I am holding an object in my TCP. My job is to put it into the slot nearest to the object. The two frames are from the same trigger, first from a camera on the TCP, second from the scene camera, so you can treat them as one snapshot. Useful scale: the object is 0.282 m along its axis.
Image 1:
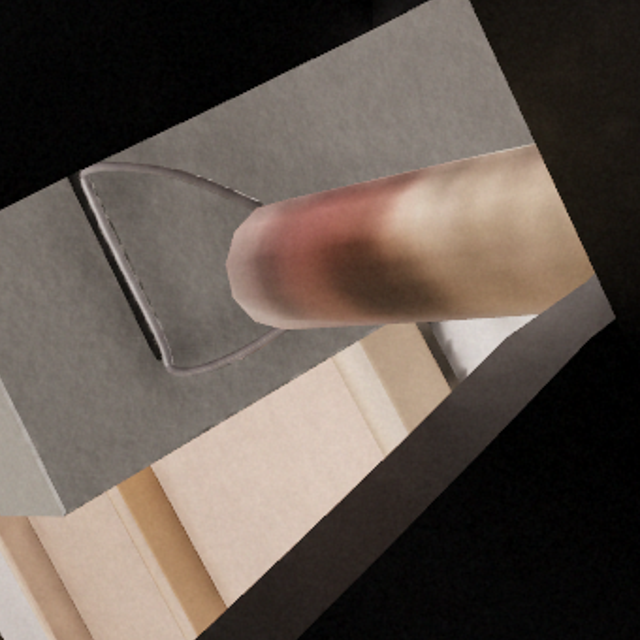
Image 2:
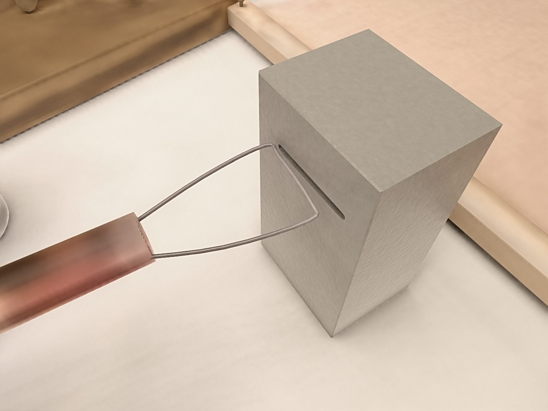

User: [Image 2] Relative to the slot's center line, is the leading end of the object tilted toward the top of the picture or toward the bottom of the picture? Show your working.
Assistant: Leading end at (296, 175)
50 mm back along its center line: (153, 238)
If it were straight, that would be at (156, 244)
The difference has a component of 6.9 px toward the top of the picture
At about 3.34 px/mm, that's 6.9 / 3.34 = 2.1 mm
Its back end leans asin(2.1 / 50) = 2° that way, so its leading end points toward the bottom of the picture
So: Down
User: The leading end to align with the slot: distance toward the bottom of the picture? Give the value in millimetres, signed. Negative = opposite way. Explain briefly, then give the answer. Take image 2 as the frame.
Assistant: Leading end at (296, 175), slot at (309, 180)
Gap along the axis ≈ 2.7 mm
Pushed straight in, it lands at (303, 171)
Its miss has a component of 10.6 px toward the top of the picture
Scale that way ≈ 3.0 px/mm
Offset = 10.6 / 3.0 = 3.5 mm
So: 3.5
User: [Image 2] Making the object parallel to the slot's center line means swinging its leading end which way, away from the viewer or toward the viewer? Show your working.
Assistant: If it were straight, the object would be seen about 66° from end-on
It's seen about 73° from end-on
Its back end leans 73 - 66 = 7° away from the viewer, so its leading end points toward the viewer
So: Away
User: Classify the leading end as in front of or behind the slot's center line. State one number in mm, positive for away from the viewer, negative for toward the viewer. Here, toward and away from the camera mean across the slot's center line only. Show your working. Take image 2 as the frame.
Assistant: Image 2: leading end at (296, 175), slot at (309, 180)
Image 1: leading end at (125, 274), slot at (115, 252)
Let g be the gap along the axis, d the offset away from image 2's camera, and s the offset downward in image 2
s ≈ -3.5 mm
In image 2 it looks 3.0 mm out along the axis: 0.9 g + 0.43 d + 0.01 s = 3.0
In image 1 it looks -0.1 mm out along the axis: 0.27 g + 0.8 d + 0.54 s = -0.1
Solving: g = 2.7 mm, d = 1.3 mm
So: 1.3
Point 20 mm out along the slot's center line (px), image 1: (150, 235)
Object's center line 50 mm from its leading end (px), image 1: (272, 250)
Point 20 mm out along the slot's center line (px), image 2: (258, 206)
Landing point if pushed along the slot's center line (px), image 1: (120, 276)
